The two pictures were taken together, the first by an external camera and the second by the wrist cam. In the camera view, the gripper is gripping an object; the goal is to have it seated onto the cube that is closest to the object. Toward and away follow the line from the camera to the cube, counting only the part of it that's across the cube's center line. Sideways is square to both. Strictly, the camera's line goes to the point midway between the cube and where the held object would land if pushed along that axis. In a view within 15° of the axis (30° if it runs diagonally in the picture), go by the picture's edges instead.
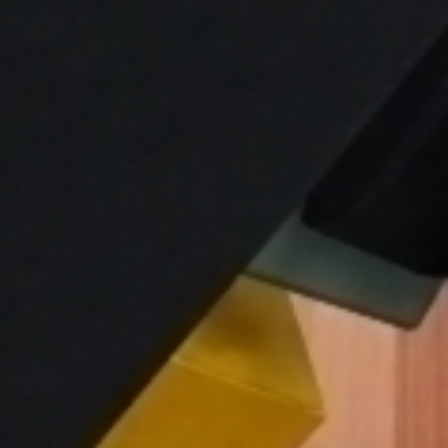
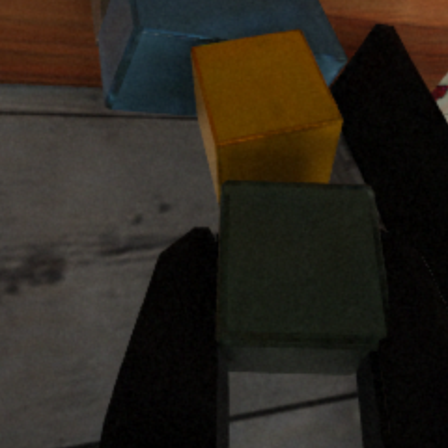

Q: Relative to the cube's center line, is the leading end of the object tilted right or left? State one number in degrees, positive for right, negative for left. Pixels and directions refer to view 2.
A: 15
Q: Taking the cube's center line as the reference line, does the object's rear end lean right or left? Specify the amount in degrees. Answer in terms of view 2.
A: left, 15°
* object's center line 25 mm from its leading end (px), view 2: (293, 340)
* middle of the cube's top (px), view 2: (278, 168)
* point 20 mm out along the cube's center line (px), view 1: (319, 211)
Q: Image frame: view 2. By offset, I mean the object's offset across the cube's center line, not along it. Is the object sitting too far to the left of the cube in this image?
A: Yes
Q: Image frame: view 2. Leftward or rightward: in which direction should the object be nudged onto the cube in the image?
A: Rightward
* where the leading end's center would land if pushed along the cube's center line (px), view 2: (273, 166)
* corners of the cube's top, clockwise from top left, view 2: (215, 145), (345, 119), (330, 187), (219, 212)
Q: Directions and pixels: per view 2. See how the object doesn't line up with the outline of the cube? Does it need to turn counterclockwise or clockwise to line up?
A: counterclockwise
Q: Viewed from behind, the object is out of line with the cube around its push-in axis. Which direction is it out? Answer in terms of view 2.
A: Clockwise
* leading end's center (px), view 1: (286, 256)
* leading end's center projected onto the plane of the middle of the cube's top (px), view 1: (238, 312)
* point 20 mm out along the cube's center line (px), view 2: (306, 251)
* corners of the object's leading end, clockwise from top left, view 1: (162, 180), (343, 244), (418, 338), (217, 271)
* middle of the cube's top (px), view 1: (231, 314)
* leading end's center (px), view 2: (288, 210)
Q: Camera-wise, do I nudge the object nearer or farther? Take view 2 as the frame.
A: farther
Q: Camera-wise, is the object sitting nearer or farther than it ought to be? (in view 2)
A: nearer
